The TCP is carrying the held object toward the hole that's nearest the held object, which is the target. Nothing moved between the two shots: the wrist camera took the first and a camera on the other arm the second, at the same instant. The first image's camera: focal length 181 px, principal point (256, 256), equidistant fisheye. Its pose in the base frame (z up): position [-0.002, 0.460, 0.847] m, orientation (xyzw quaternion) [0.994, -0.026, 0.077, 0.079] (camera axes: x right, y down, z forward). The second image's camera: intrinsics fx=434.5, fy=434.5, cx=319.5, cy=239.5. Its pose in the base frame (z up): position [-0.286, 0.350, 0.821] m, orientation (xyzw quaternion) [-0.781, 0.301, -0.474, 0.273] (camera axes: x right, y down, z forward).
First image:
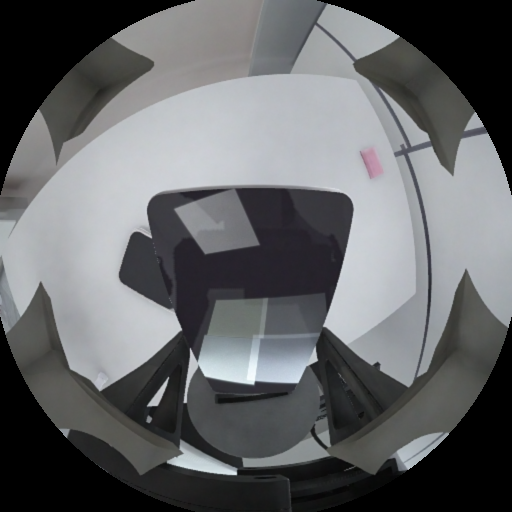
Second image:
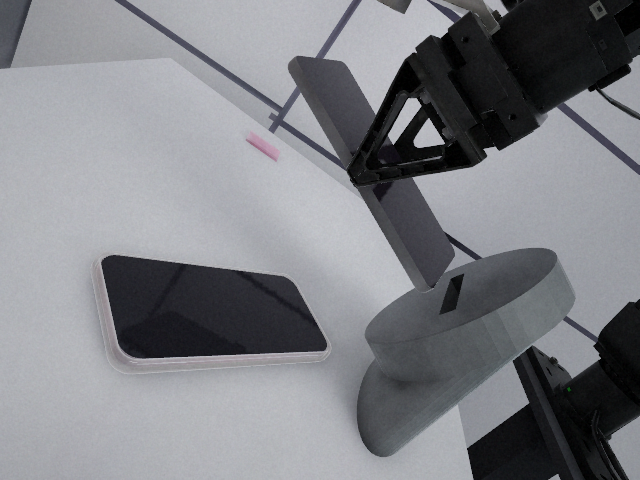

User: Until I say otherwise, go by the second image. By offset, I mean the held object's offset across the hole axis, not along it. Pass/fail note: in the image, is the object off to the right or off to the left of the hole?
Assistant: Off to the left

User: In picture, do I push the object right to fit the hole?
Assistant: Yes

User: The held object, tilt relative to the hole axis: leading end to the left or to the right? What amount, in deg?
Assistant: Right, 3°

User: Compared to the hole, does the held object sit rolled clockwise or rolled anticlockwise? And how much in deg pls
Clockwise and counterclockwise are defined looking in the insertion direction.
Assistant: Clockwise, 8°

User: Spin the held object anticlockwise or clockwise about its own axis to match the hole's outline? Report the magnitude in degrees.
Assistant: Anticlockwise, 8°

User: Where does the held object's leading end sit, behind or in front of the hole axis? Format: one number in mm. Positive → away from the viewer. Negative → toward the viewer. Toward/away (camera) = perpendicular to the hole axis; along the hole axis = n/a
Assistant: 0.9

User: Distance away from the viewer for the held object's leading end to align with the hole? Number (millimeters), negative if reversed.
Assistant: -0.9
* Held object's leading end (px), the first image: (253, 390)
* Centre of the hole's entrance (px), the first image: (253, 395)
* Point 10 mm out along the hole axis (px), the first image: (253, 393)
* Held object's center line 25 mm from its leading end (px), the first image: (253, 380)
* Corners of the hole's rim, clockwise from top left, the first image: (214, 393), (290, 384), (292, 393), (214, 403)
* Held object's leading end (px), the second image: (440, 273)
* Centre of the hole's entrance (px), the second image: (452, 291)
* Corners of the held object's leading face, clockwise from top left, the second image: (446, 259), (456, 255), (432, 291), (421, 296)
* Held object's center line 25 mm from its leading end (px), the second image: (422, 242)
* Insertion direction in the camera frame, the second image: [0.45, 0.89, 0.02]
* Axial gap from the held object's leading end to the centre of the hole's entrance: 14.7 mm
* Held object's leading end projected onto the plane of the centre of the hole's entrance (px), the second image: (449, 292)
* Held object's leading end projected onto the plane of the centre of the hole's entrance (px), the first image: (253, 393)
